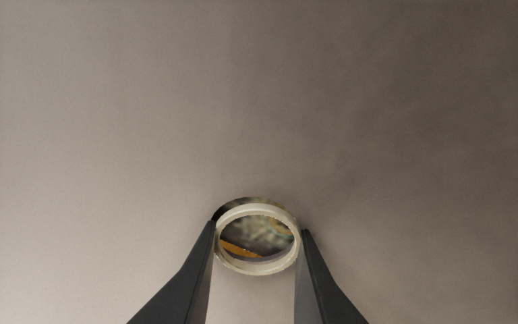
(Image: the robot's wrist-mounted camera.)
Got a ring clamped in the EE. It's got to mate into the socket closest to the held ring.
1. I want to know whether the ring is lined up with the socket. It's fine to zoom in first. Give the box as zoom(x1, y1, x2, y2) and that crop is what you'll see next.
zoom(210, 144, 390, 324)
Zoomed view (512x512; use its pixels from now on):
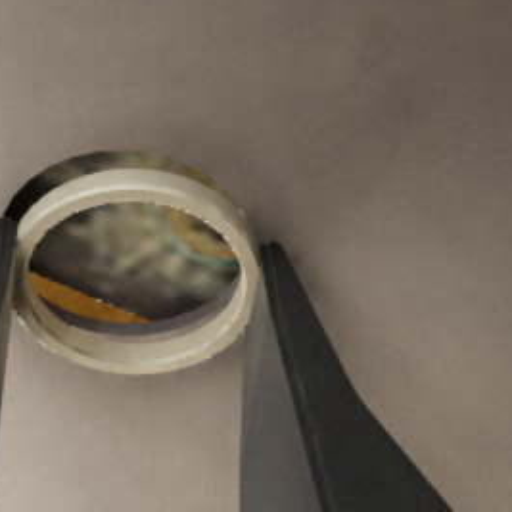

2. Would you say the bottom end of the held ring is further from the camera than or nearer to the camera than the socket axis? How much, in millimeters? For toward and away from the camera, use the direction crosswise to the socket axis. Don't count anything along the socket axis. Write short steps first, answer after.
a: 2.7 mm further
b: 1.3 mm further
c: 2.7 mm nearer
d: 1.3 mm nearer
Leading end at (134, 267), socket at (124, 248)
Gap along the axis ≈ 1.7 mm
Pushed straight in, it lands at (135, 256)
Its miss has a component of 7.9 px further from the camera
Scale that way ≈ 6.02 px/mm
Offset = 7.9 / 6.02 = 1.3 mm
So: b

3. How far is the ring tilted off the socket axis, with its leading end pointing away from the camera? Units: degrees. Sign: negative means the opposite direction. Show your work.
If it were straight, the ring would be seen about 45° from end-on
It's seen about 43° from end-on
Its back end leans 45 - 43 = 2° nearer to the camera, so its leading end points further from the camera
So: 2
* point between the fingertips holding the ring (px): (139, 272)
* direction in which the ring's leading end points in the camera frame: [0.02, -0.54, 0.84]
